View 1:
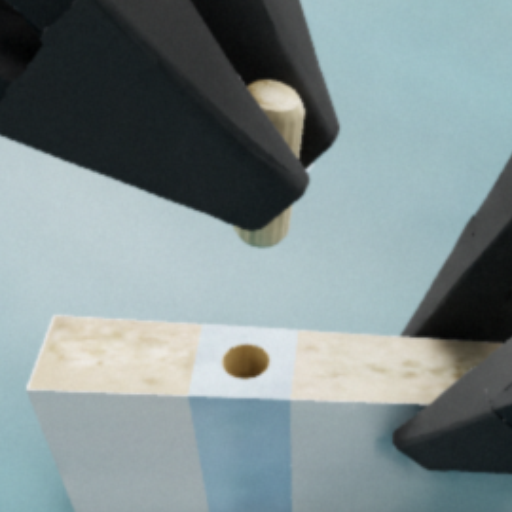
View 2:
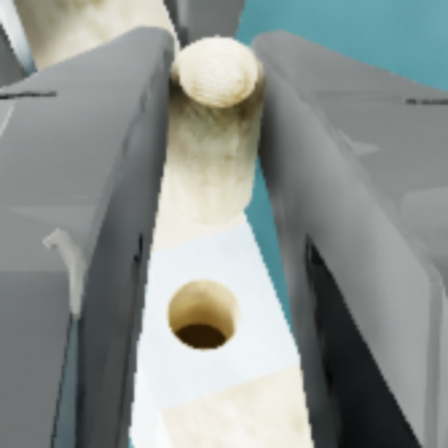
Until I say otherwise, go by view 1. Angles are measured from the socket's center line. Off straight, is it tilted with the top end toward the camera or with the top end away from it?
Top toward
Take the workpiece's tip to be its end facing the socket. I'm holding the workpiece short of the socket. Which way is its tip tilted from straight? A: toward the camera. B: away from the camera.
B
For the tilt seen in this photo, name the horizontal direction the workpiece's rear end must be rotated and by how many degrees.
Left, 3°
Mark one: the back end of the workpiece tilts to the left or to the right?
right
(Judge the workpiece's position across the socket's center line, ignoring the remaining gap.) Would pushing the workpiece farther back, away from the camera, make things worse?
No
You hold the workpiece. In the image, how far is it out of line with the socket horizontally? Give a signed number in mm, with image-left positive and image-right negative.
-2 mm
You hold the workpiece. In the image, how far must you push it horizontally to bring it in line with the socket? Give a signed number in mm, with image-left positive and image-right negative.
+2 mm
